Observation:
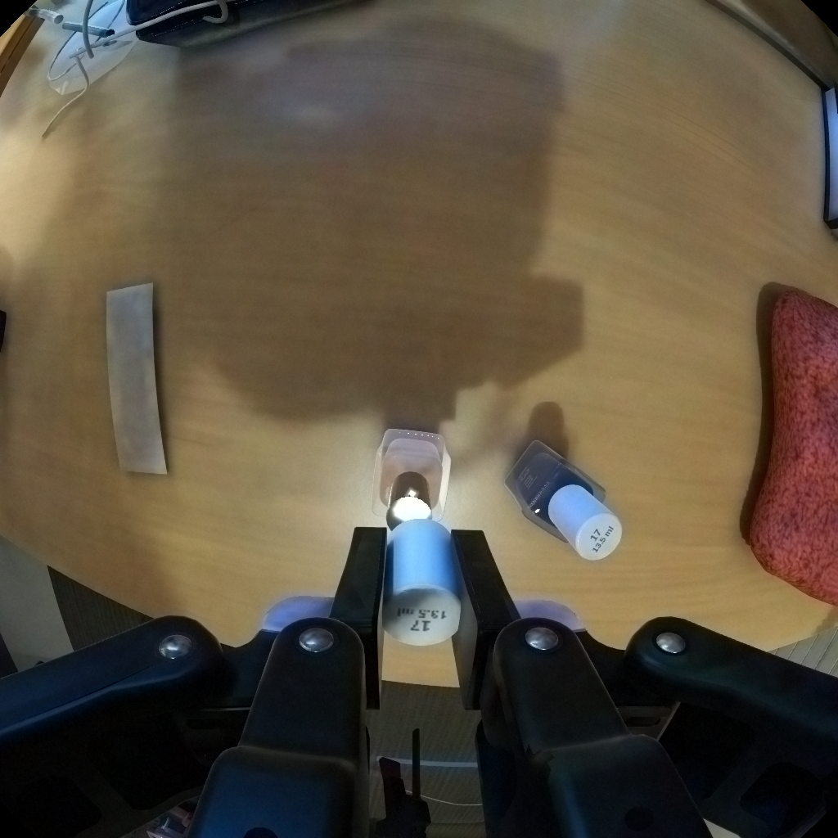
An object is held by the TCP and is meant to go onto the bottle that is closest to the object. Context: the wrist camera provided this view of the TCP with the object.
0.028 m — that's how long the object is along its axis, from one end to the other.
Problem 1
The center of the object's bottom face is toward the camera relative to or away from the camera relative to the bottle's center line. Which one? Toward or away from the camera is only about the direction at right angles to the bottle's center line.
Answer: Away

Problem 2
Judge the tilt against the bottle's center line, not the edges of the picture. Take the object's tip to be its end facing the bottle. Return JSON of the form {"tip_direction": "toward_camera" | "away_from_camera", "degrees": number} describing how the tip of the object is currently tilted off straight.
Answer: {"tip_direction": "toward_camera", "degrees": 3}
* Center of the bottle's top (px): (409, 518)
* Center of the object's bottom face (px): (420, 547)
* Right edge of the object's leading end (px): (454, 547)
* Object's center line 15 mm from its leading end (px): (420, 581)
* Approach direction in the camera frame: [-0.01, -0.15, 0.99]
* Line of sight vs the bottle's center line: 23 degrees
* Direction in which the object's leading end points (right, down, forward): [-0.01, -0.21, 0.98]
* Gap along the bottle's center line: 1.36 cm
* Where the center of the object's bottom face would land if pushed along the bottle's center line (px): (419, 525)
